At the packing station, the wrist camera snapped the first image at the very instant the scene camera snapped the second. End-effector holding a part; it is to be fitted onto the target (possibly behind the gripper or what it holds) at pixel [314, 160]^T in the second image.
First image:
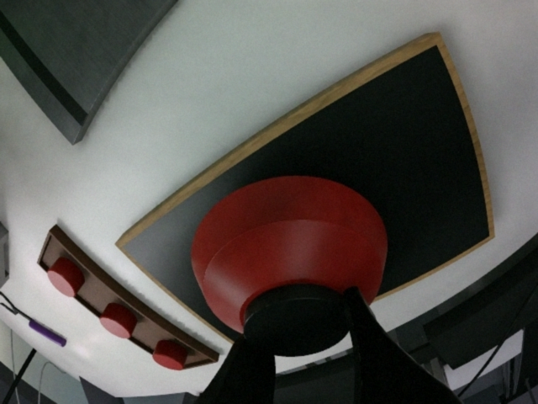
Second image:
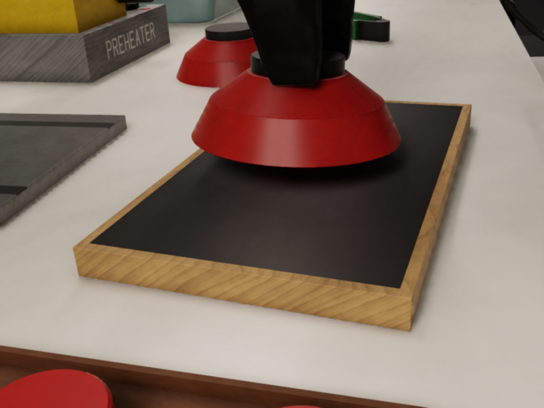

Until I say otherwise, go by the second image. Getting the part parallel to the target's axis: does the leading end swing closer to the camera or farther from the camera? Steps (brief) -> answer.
If it were straight, the part would be seen about 71° from end-on
It's seen about 74° from end-on
Its tail end leans 74 - 71 = 3° farther from the camera, so its leading end points closer to the camera
Answer: Farther
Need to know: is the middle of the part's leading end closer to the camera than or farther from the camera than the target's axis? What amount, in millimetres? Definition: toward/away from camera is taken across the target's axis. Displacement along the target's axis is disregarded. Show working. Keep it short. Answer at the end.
The second image: leading end at [295, 134], target at [314, 160]
The first image: leading end at [291, 268], target at [310, 249]
Let g be the gap along the axis, d the offset away from the second image's camera, and s the offset to the right in the second image
s ≈ -9.2 mm
In the second image it looks 13.6 mm out along the axis: 0.93 g + 0.37 d + 0.01 s = 13.6
In the first image it looks 9.4 mm out along the axis: 0.64 g - 0.54 d + 0.54 s = 9.4
Solving: g = 17.2 mm, d = -6.2 mm
Answer: Closer, 6.2 mm
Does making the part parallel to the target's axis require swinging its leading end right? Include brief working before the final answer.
Leading end at [295, 134]
20 mm back along its center line: [296, 95]
If it were straight, that would be at [294, 96]
The difference has a component of 2.6 px right
At about 2.02 px/mm, that's 2.6 / 2.02 = 1.3 mm
Its tail end leans asin(1.3 / 20) = 4° that way, so its leading end points left
Answer: Yes
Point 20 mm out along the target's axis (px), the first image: [312, 273]
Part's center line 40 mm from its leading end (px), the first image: [298, 332]
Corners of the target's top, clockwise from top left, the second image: [70, 247], [267, 94], [472, 104], [413, 299]
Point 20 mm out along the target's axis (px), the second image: [313, 124]
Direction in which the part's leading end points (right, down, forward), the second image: [-0.01, 0.93, 0.37]
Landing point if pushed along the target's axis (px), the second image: [297, 165]
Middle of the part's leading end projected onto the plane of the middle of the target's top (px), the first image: [291, 248]
